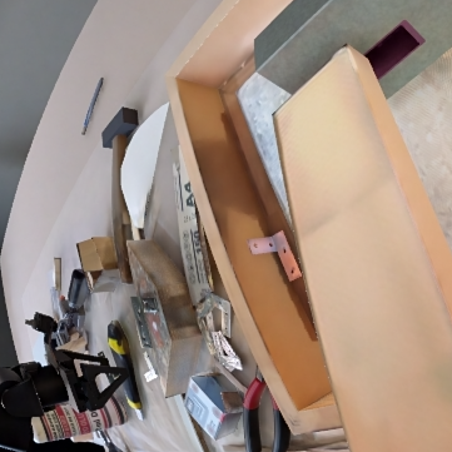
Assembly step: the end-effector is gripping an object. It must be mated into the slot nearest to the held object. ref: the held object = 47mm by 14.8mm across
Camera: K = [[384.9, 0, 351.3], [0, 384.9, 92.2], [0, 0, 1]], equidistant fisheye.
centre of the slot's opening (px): [371, 67]
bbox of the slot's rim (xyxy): [323, 24, 420, 106]
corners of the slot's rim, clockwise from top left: [323, 91], [401, 24], [420, 43], [345, 106]
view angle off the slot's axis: 40.4°
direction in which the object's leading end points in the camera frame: [-0.26, -0.67, 0.70]
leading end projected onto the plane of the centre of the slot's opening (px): [314, 72]
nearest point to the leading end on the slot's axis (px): [377, 81]

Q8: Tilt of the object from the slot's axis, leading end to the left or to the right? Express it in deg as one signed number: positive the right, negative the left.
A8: -1.2

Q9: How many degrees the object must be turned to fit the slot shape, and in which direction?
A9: 1.6° clockwise

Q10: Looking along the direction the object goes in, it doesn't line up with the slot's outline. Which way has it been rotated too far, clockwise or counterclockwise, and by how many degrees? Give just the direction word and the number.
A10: counterclockwise 1.6

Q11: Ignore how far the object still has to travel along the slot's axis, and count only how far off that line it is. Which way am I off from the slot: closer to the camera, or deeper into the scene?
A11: Closer to the camera.

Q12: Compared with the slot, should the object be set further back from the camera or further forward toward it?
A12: Further back

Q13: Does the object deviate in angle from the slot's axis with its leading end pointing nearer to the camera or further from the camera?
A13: nearer

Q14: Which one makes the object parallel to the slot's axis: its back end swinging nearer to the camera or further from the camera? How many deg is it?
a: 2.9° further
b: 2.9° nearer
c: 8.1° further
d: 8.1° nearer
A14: b
